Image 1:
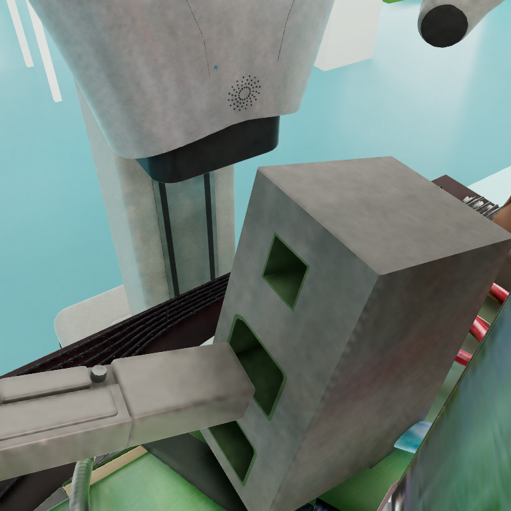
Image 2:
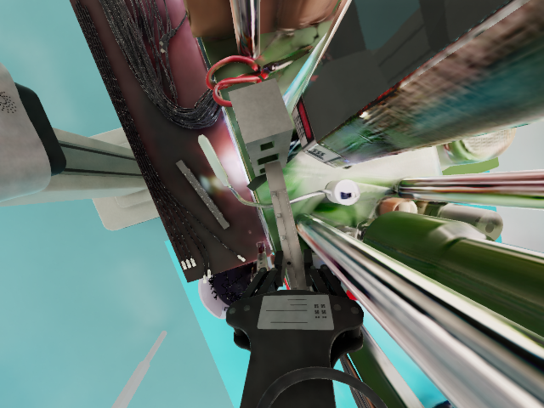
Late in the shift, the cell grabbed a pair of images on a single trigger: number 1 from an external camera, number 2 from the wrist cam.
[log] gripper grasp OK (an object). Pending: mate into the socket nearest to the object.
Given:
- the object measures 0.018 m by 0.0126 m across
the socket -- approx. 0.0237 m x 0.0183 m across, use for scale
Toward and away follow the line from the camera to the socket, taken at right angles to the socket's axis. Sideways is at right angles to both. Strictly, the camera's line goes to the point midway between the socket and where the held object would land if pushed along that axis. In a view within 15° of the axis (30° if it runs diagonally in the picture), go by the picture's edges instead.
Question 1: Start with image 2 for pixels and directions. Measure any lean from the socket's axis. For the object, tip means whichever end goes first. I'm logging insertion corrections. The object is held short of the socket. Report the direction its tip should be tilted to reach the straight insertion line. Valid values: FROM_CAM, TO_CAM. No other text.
TO_CAM

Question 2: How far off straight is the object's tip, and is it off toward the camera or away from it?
5°, away from the camera

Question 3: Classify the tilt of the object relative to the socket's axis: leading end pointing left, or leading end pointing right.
right

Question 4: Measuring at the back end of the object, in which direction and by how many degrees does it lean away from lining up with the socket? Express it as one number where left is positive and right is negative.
+6°

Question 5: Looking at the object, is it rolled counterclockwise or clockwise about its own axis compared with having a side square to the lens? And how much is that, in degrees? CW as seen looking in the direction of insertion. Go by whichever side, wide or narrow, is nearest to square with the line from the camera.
Hard to tell from this view: probably between 28° clockwise and 2° counterclockwise. I'd look again from closer, or from another side.

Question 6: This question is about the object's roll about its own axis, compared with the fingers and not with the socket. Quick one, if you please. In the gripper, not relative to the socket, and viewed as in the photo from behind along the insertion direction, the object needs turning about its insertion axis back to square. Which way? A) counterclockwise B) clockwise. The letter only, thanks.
A

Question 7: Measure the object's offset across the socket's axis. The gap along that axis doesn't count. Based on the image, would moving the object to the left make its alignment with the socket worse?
No

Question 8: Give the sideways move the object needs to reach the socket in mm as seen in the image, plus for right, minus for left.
-2.5 mm

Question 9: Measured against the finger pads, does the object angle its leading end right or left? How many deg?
8° left

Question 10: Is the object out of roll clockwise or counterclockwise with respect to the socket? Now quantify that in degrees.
1° clockwise
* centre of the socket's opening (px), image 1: (252, 364)
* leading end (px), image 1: (236, 378)
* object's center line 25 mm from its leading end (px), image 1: (148, 396)
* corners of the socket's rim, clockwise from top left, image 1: (237, 314), (285, 373), (268, 417), (225, 357)
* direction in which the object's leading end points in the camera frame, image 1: [0.84, -0.04, 0.54]
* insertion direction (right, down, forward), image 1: [0.81, -0.17, 0.57]
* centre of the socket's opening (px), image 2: (268, 159)
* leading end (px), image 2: (272, 164)
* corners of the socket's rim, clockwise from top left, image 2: (257, 159), (278, 152), (277, 159), (258, 165)
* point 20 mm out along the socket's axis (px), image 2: (273, 175)
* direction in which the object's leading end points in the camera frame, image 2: [-0.20, -0.96, 0.21]
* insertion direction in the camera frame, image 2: [-0.31, -0.94, 0.13]
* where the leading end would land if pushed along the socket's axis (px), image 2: (270, 158)
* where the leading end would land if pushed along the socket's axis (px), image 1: (257, 371)
